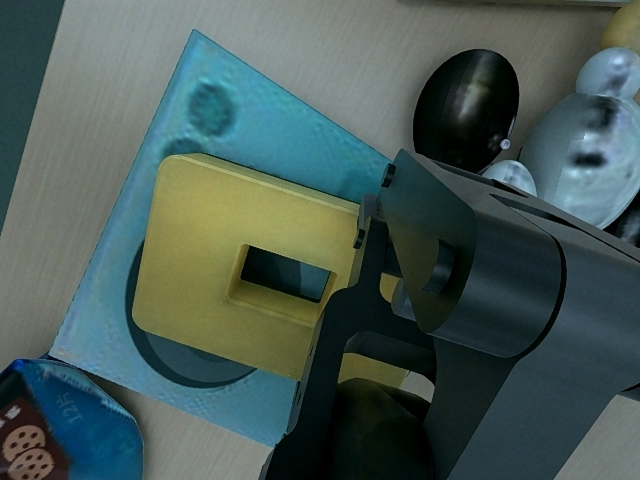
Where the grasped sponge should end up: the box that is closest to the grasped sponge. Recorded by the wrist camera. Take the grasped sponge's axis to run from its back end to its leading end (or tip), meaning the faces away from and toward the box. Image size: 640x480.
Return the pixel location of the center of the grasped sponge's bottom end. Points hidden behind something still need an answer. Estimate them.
(292, 267)

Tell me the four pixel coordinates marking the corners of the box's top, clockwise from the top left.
(190, 29), (516, 232), (333, 473), (43, 359)

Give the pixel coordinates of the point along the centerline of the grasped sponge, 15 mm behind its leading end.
(288, 281)

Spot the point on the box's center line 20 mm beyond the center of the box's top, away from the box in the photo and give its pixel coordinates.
(275, 320)

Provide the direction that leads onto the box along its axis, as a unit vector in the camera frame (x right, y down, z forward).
[-0.07, -0.32, 0.94]

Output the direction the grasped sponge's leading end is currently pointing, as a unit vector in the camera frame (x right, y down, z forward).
[0.03, -0.27, 0.96]

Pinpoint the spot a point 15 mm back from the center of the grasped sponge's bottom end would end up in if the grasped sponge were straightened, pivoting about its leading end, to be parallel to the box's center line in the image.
(292, 283)

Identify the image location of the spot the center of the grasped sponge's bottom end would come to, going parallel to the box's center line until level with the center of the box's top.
(292, 259)

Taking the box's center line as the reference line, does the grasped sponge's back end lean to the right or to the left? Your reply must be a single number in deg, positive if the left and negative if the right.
6.0

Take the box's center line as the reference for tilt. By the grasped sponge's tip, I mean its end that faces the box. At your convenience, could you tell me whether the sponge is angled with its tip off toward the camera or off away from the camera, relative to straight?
Away

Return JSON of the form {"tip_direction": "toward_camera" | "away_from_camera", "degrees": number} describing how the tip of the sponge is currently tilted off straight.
{"tip_direction": "away_from_camera", "degrees": 2.7}

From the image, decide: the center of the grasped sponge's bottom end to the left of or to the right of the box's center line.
Right

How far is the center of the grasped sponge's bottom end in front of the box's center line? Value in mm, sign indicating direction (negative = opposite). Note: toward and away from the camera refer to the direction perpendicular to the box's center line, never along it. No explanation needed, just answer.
17.9

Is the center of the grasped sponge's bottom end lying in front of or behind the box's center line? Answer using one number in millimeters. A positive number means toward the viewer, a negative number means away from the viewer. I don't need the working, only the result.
17.9

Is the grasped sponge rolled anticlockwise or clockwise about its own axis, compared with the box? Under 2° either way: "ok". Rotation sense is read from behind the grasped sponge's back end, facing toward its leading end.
Anticlockwise

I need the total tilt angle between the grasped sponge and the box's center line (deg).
6.6
